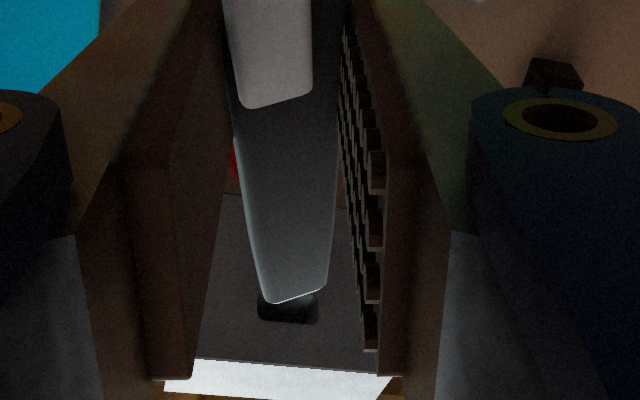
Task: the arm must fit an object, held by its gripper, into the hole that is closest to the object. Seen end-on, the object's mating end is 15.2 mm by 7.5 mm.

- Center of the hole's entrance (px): (288, 307)
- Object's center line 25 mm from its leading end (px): (291, 249)
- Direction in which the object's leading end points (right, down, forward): [-0.02, 0.40, 0.92]
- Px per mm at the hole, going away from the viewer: 3.2
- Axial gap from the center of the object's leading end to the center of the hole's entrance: 30 mm
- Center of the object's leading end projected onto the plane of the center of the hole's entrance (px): (269, 343)

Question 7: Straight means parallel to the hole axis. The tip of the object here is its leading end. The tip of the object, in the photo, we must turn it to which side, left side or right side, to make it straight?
left

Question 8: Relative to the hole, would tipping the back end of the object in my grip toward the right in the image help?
Yes

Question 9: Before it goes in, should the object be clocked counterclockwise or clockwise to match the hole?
clockwise

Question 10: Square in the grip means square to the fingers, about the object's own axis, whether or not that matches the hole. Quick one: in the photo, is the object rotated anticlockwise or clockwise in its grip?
It's rotated anticlockwise in its grip.

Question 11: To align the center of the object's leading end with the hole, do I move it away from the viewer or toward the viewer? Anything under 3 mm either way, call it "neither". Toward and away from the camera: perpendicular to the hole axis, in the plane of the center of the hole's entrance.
Away

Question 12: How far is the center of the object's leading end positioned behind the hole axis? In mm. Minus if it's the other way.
-12

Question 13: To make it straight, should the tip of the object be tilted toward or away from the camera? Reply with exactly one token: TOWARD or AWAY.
TOWARD
